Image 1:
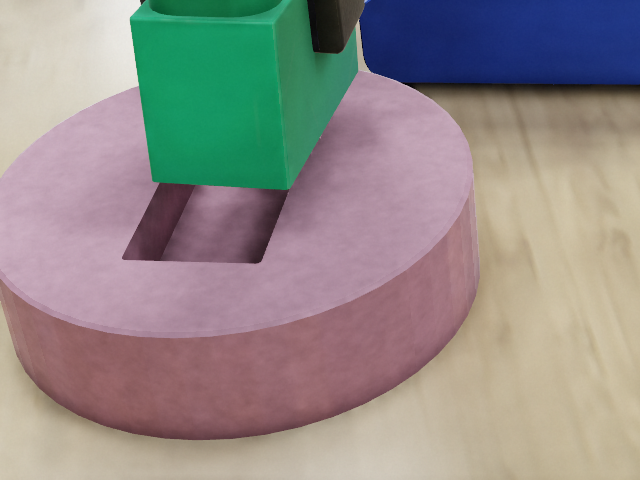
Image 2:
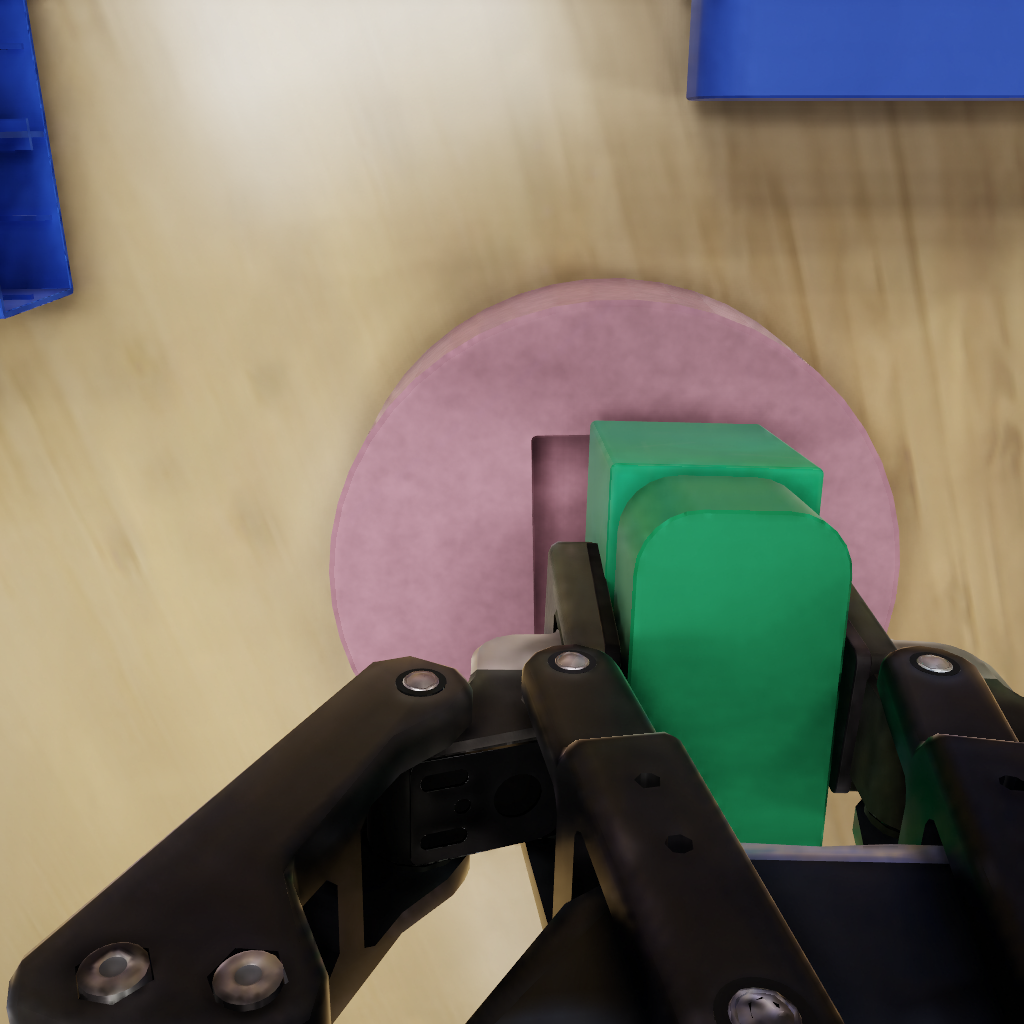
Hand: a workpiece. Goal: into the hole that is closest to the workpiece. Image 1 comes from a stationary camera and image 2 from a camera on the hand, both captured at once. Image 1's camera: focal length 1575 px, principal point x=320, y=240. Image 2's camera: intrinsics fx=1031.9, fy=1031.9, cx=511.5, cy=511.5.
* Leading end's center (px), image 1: x=261, y=122
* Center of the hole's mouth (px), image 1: x=226, y=180
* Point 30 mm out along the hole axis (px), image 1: x=205, y=67
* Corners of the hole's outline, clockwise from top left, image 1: x=197, y=109, x=320, y=110, x=260, y=263, x=120, y=259
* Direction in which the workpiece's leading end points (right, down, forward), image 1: [0.07, 0.87, 0.49]
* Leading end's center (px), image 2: x=666, y=588
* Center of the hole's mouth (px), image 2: x=612, y=586
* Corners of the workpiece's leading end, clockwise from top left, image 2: x=590, y=420, x=763, y=424, x=735, y=742, x=576, y=739
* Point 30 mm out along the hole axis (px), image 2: x=625, y=659
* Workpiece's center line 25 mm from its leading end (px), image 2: x=688, y=637
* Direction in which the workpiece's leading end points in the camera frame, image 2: [0.00, -0.25, 0.97]
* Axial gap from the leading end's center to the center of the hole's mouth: 0.0125 m
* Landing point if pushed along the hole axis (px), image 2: x=658, y=561
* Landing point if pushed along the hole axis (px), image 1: x=268, y=168
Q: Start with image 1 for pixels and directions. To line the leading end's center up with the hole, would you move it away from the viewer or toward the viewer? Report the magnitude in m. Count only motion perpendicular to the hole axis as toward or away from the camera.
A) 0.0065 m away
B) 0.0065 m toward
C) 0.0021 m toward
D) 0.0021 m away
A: C
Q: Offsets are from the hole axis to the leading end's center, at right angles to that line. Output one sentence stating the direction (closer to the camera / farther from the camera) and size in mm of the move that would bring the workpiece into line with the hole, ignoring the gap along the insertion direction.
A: Move it 2.1 mm closer to the camera.
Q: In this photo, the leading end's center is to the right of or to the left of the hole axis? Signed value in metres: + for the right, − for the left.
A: 0.0102
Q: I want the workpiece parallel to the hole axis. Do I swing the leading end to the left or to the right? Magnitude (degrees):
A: 3° right
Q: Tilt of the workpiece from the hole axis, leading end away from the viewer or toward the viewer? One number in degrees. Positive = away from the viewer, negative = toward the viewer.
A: -5
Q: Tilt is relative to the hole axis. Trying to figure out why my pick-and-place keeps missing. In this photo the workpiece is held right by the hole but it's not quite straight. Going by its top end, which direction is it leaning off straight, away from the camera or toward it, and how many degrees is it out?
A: Away from the camera, 5°
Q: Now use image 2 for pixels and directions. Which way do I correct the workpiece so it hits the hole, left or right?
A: left
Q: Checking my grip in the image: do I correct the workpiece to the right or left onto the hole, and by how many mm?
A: Left, 10.0 mm
